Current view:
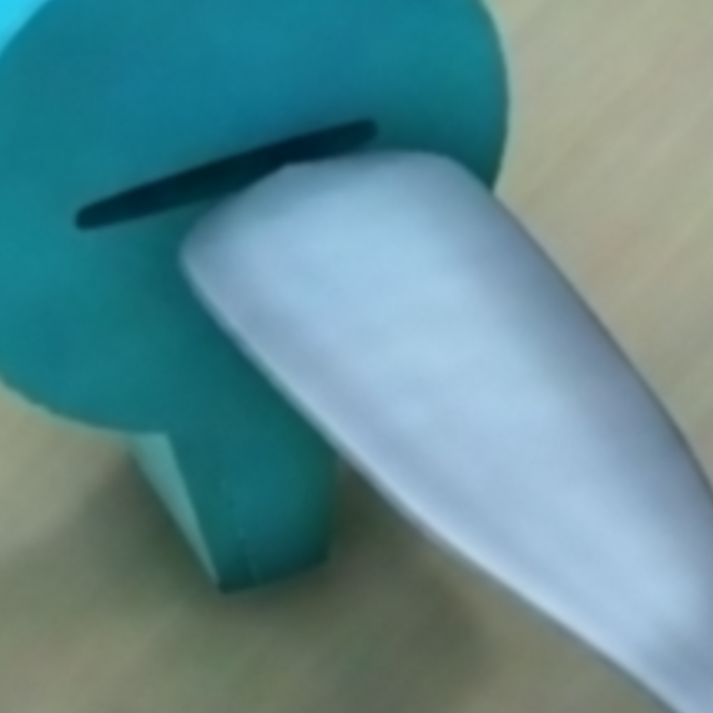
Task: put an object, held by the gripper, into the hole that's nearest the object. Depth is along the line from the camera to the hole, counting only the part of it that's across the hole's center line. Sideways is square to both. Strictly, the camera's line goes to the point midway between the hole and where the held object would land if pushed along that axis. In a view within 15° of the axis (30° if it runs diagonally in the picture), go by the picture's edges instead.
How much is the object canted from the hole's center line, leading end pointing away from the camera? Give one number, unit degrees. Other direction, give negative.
-3.1

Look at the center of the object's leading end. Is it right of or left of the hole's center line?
Right
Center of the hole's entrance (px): (227, 175)
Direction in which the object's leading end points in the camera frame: [-0.37, -0.50, 0.78]
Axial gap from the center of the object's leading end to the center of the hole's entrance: 2.9 mm
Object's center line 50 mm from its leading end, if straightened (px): (593, 571)
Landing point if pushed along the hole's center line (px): (273, 154)
